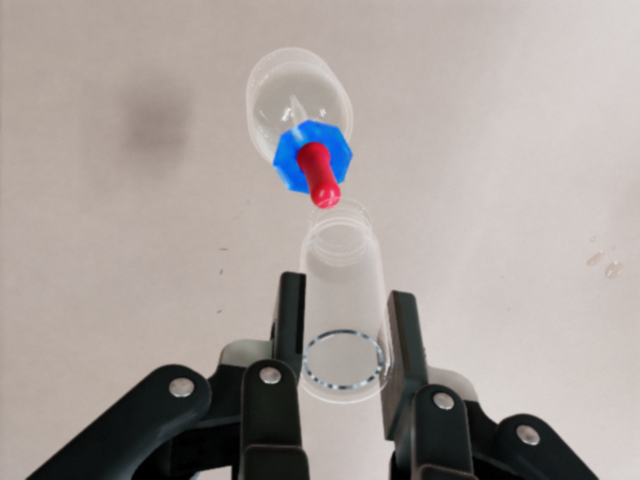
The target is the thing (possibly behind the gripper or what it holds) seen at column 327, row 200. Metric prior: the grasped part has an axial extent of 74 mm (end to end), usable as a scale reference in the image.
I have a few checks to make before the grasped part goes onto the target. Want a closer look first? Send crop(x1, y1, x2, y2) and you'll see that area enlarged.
crop(280, 140, 430, 290)
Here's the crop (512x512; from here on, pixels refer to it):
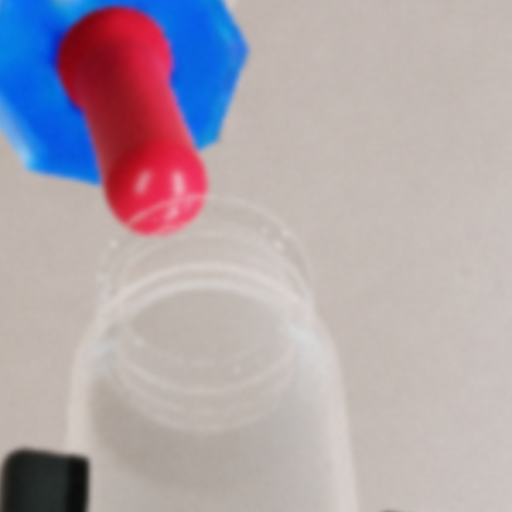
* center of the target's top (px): [162, 205]
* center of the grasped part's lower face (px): [204, 287]
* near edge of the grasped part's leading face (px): [173, 195]
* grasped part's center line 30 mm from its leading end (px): [208, 450]
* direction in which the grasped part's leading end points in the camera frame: [0.02, -0.54, 0.84]
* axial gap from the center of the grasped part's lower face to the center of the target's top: 27.6 mm
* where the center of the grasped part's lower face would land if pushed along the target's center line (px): [163, 170]
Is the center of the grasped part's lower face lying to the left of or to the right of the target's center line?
right
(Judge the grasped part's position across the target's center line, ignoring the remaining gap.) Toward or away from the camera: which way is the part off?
Toward the camera
